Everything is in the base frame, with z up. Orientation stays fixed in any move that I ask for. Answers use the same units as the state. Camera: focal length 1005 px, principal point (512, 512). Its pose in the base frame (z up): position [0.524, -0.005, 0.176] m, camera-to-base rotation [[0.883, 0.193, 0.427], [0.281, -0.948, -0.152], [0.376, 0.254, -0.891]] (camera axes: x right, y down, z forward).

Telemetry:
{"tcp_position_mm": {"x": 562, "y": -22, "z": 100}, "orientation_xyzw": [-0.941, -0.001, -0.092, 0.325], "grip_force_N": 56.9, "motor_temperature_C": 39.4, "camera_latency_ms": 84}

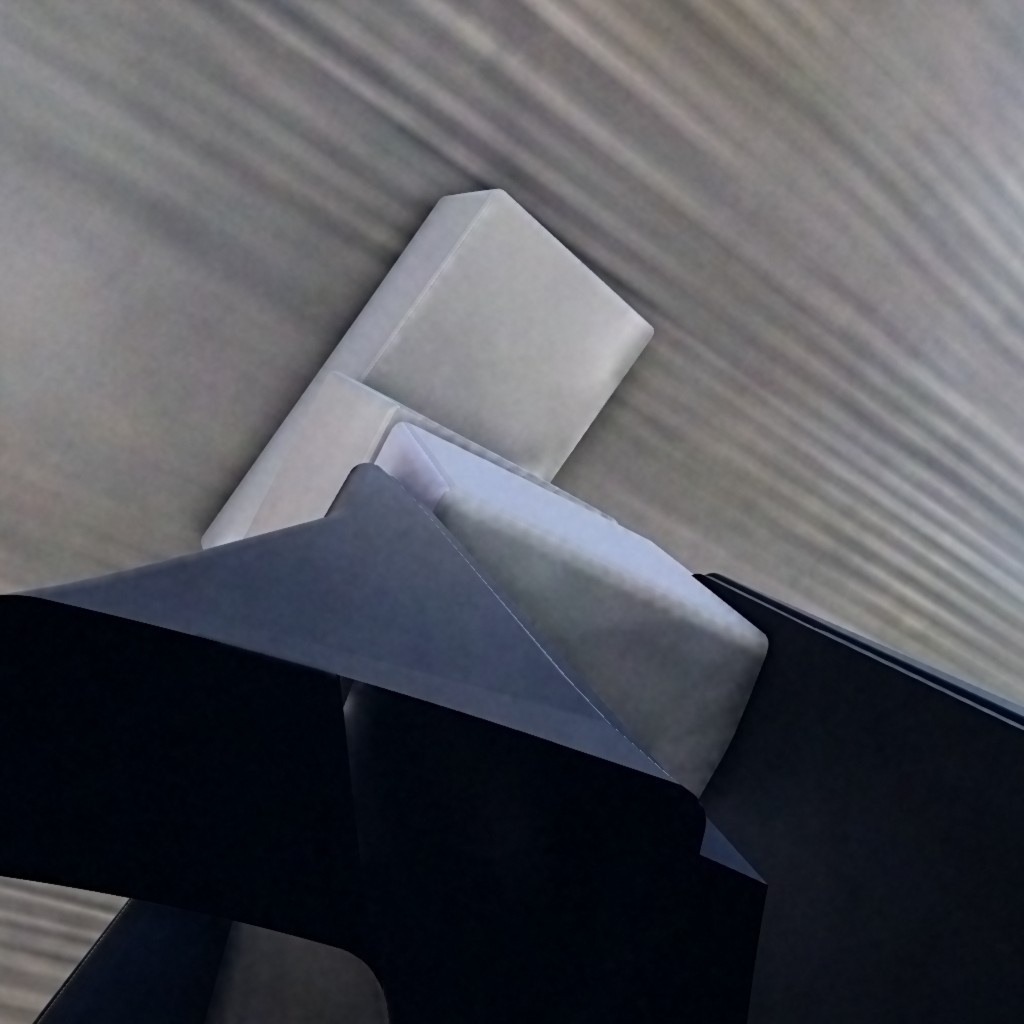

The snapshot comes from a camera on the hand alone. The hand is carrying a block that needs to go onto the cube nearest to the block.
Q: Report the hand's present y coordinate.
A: -22 mm

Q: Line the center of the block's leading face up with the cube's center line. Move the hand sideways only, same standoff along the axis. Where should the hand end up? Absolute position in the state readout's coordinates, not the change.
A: {"x": 562, "y": -22, "z": 100}
